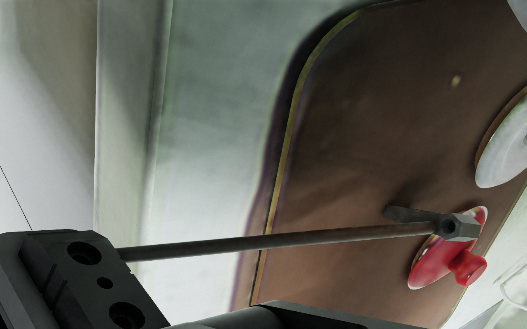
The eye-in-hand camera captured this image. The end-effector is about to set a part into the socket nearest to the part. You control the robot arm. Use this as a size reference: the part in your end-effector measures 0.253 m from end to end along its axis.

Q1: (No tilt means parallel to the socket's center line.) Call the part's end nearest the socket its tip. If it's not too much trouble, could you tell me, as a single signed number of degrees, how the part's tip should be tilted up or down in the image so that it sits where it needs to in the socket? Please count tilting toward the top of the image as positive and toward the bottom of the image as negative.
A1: -4°
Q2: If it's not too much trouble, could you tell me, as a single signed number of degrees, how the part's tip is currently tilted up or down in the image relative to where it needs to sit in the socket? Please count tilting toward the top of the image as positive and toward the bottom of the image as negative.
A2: +4°
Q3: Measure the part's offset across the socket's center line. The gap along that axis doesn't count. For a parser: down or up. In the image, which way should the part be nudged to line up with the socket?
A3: up
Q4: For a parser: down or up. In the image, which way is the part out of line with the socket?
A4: down
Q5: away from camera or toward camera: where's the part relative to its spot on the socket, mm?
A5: away from camera, 8 mm
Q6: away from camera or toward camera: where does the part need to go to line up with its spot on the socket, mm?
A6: toward camera, 8 mm
